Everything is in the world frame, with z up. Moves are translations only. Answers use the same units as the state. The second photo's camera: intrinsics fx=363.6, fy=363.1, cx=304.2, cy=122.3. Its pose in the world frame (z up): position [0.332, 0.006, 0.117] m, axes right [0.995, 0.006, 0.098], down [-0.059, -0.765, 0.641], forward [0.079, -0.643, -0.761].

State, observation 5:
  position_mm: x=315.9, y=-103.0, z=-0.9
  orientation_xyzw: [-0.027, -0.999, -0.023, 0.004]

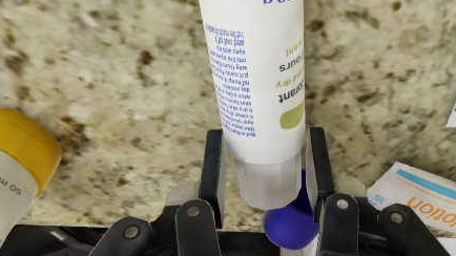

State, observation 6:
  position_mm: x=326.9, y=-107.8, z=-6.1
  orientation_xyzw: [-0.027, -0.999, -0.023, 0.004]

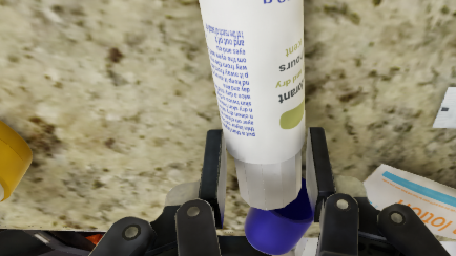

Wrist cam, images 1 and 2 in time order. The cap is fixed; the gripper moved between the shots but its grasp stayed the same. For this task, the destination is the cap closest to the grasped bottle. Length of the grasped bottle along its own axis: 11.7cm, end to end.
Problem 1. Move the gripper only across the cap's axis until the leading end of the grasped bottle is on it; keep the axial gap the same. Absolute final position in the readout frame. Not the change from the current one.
x=342.6, y=-114.6, z=-12.6

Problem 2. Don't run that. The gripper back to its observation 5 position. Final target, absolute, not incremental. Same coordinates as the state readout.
x=315.9, y=-103.0, z=-0.9

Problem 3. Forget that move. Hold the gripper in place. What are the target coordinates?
x=326.9, y=-107.8, z=-6.1
